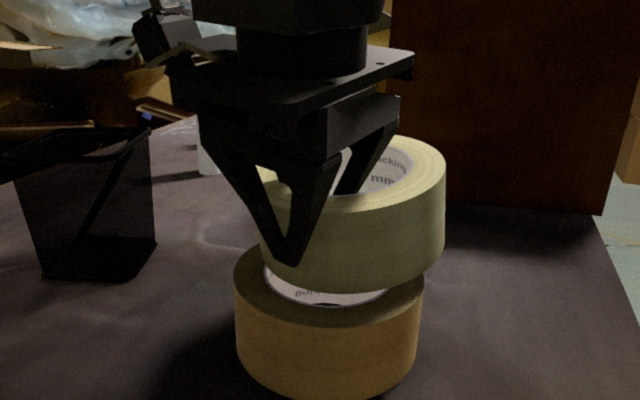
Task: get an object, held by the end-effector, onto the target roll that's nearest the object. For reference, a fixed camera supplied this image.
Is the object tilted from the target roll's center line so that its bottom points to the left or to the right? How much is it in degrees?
7° right
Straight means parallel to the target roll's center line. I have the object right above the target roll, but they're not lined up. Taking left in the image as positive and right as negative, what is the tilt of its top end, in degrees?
7°
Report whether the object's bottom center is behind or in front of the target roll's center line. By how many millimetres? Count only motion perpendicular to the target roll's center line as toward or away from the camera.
19.1 mm behind
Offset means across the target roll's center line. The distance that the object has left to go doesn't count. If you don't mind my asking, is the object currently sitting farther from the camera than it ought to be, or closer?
farther
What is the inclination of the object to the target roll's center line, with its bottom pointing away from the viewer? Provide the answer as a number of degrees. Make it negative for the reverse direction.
5
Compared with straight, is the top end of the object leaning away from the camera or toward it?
Toward
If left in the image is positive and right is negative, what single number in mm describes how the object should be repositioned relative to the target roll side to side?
+12.8 mm
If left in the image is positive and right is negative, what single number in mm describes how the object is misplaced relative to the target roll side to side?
-12.8 mm
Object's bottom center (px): (351, 237)
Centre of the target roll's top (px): (328, 269)
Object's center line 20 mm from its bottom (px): (349, 208)
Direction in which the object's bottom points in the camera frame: [0.10, 0.89, 0.45]
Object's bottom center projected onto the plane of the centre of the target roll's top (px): (350, 255)
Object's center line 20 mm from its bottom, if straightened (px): (353, 207)
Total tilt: 9°
